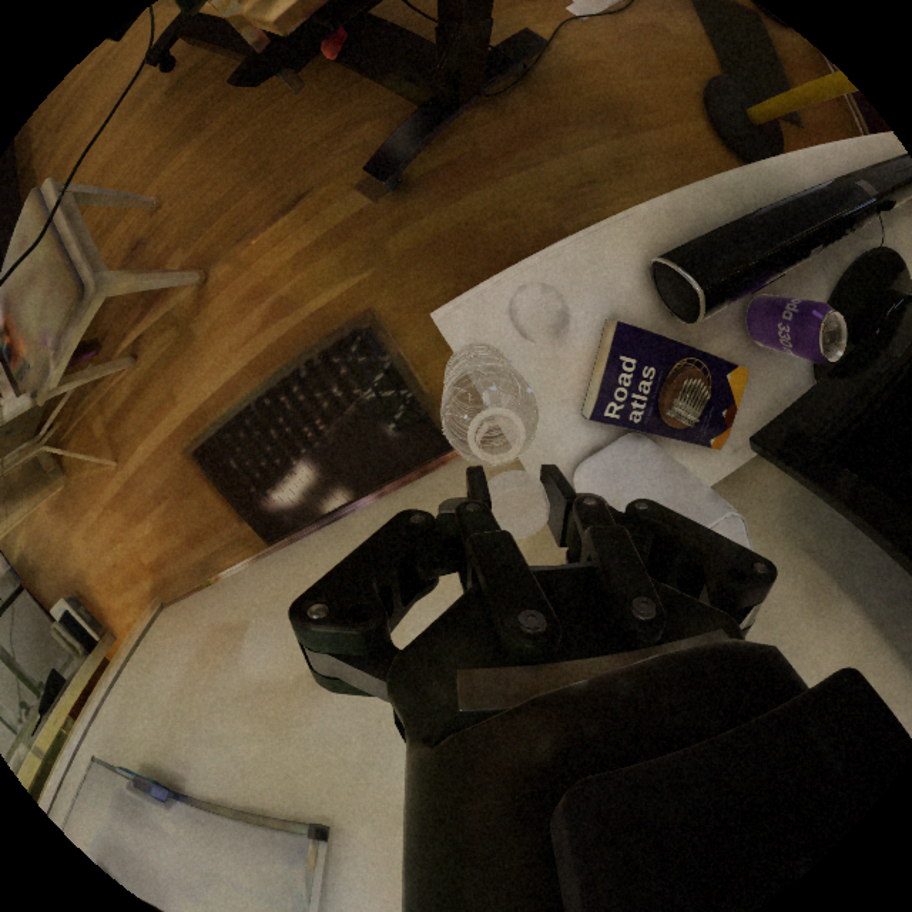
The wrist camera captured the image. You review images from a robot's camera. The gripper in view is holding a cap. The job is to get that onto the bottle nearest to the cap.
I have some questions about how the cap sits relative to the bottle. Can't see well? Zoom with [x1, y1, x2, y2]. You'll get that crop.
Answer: [410, 380, 590, 560]
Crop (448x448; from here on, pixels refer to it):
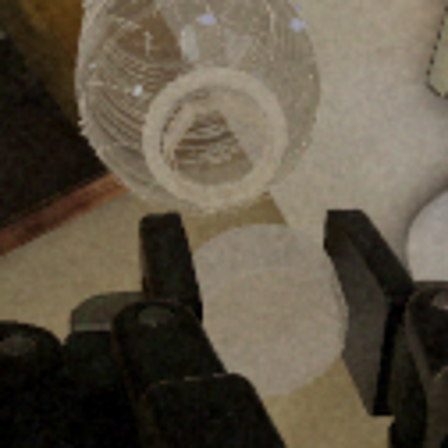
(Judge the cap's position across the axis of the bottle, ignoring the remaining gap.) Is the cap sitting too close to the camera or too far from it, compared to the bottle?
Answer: Too far
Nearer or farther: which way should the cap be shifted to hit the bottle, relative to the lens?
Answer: Nearer
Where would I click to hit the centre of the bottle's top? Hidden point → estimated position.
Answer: (221, 160)
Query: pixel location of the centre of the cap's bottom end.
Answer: (256, 291)
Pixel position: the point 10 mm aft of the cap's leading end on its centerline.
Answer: (264, 325)
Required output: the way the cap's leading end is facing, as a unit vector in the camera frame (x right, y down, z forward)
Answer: [-0.02, -0.50, 0.87]
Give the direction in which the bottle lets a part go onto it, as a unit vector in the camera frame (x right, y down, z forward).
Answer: [-0.01, -0.41, 0.91]
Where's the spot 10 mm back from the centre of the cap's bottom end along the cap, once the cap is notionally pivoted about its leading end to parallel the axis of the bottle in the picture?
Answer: (264, 320)
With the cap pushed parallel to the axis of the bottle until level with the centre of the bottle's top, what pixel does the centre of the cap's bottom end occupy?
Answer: (233, 209)
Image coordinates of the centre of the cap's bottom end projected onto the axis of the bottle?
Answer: (243, 235)
